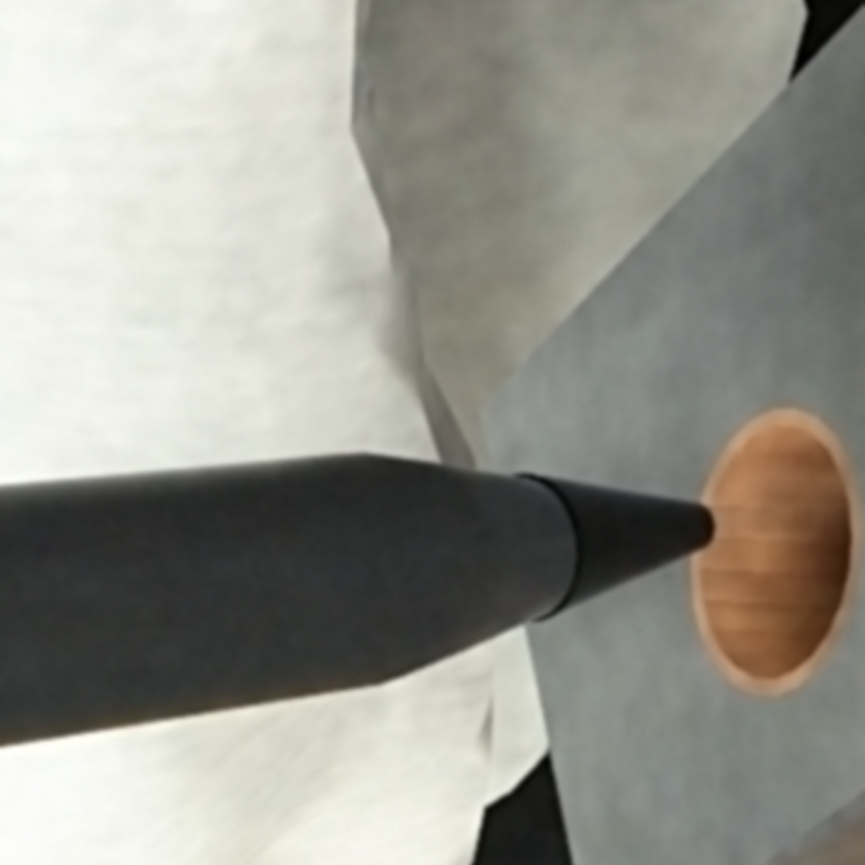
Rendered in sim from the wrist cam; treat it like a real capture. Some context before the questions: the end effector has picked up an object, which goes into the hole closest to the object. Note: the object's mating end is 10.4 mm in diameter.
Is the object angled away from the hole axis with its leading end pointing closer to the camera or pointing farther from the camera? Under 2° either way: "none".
Farther

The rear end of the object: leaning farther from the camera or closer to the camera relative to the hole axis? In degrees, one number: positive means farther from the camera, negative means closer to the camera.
-14

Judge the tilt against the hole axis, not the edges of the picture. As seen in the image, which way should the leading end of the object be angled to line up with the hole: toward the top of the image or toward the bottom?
bottom

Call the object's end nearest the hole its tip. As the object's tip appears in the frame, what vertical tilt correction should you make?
Tip tilted down

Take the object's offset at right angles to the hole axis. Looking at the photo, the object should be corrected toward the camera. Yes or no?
No

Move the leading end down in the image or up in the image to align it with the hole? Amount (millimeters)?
1 mm down
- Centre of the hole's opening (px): (773, 552)
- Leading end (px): (697, 525)
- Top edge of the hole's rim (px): (785, 424)
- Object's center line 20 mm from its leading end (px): (343, 571)
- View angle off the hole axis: 57°
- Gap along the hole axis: 8 mm
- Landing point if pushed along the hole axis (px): (863, 536)
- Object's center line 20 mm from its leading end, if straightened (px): (278, 499)
